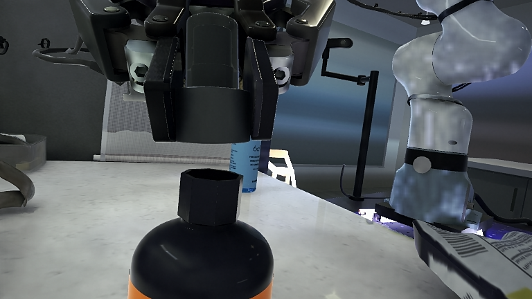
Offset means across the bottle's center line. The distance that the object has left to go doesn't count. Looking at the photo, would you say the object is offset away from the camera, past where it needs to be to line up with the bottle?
Yes
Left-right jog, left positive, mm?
-1.1 mm
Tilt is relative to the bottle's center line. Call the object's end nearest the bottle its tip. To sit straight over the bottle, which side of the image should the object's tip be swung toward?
Left
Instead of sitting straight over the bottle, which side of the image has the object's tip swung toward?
Right
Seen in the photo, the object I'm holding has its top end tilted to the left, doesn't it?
Yes
